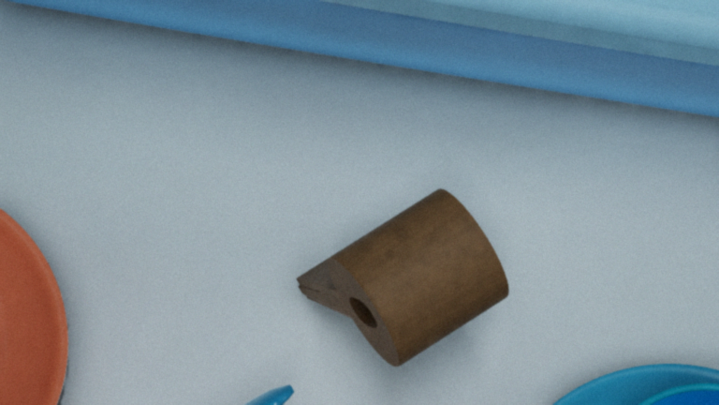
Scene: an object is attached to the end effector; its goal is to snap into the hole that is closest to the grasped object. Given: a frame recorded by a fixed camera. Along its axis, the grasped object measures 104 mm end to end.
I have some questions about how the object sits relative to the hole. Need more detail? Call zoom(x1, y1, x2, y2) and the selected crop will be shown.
zoom(240, 175, 470, 405)
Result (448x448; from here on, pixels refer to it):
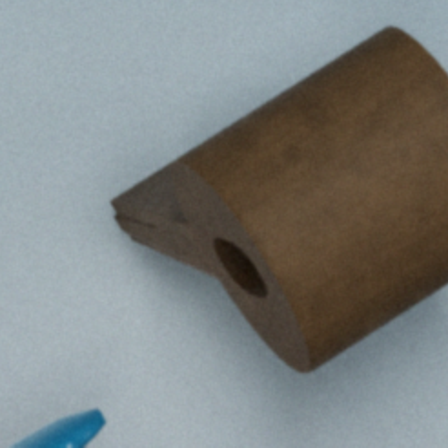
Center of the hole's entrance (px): (240, 267)
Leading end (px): (101, 415)
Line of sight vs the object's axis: 84°
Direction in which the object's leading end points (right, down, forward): [0.86, -0.48, 0.16]
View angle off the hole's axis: 78°
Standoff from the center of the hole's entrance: 26.4 mm
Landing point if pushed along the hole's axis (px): (274, 305)
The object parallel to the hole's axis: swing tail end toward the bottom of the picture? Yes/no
Yes
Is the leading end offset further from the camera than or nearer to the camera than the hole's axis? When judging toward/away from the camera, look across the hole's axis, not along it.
Nearer
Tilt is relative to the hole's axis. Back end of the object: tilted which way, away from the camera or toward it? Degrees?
Away from the camera, 4°
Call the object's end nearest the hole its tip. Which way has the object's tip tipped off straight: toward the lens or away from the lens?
Toward the lens, by 4°.
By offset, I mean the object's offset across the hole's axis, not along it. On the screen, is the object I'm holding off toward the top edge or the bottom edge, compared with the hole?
bottom
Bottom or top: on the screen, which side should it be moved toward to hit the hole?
top
